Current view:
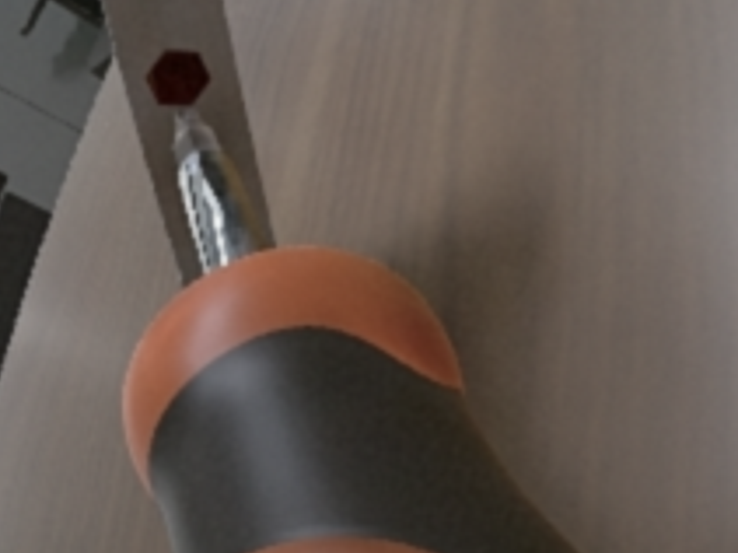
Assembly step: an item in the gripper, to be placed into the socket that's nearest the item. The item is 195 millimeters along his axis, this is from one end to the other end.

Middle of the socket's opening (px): (178, 78)
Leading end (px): (185, 115)
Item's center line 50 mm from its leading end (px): (238, 262)
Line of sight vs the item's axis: 22°
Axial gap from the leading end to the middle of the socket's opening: 4 mm
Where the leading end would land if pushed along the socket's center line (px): (183, 107)
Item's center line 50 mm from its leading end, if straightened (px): (237, 271)
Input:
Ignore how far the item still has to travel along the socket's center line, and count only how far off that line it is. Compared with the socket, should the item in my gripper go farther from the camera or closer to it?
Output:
It should go closer to the camera.
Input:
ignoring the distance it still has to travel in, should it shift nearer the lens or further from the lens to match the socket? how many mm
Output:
nearer the lens, 5 mm
